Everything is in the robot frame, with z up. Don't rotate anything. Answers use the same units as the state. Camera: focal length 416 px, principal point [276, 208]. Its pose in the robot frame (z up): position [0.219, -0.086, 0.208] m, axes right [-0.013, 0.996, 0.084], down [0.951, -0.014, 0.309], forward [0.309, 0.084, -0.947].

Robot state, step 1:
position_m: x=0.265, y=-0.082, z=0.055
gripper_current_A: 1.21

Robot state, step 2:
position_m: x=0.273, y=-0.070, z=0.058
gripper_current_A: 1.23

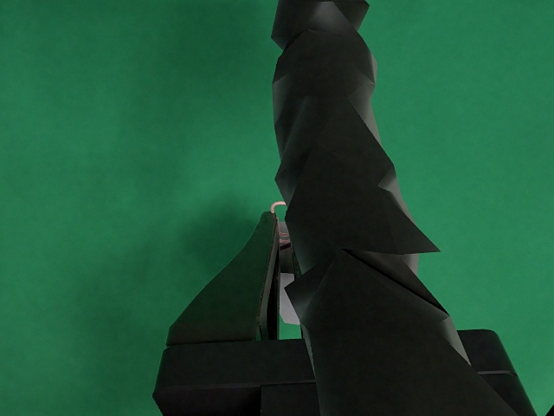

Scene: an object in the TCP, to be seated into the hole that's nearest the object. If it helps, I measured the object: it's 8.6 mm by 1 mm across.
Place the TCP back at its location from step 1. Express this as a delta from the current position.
x=-0.008, y=-0.012, z=-0.003
